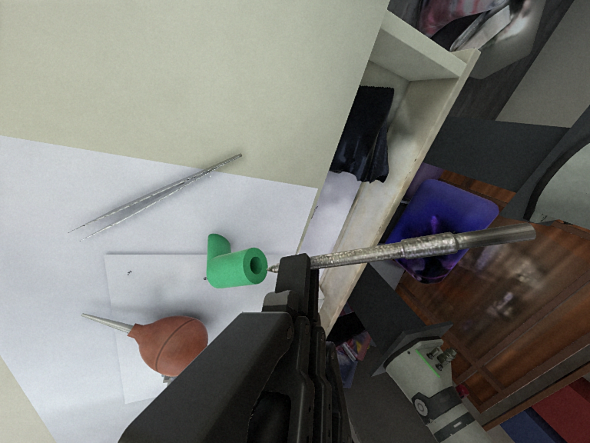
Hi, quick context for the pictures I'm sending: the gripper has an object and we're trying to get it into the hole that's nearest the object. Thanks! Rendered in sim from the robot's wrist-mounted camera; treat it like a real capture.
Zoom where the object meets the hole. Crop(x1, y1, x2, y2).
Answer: crop(210, 220, 310, 320)
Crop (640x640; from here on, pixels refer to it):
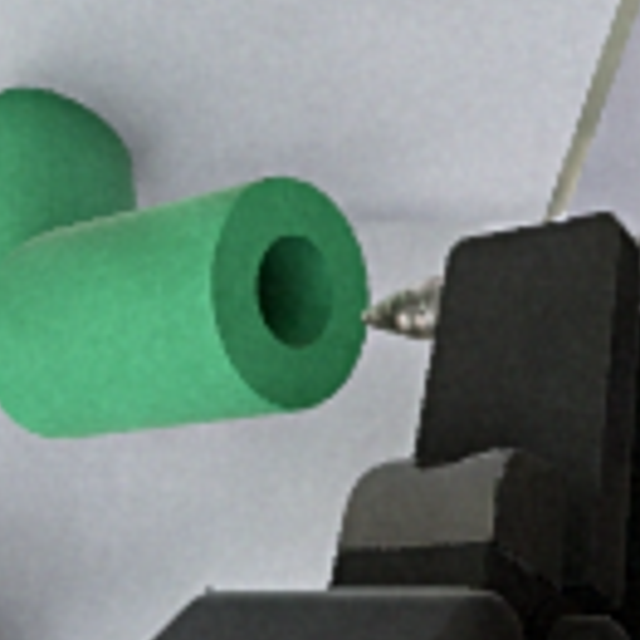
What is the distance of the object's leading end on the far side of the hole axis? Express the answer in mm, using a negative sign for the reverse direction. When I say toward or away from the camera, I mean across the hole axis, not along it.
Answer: -2
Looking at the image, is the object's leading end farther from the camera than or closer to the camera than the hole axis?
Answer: closer
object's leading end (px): [364, 318]
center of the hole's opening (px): [296, 290]
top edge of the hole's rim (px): [289, 234]
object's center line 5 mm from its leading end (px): [398, 313]
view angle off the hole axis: 47°
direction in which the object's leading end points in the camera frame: [-0.88, 0.22, 0.41]
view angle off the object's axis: 55°
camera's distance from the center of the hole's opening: 17.1 cm
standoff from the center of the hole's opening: 12 mm
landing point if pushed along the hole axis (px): [290, 330]
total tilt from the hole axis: 5°
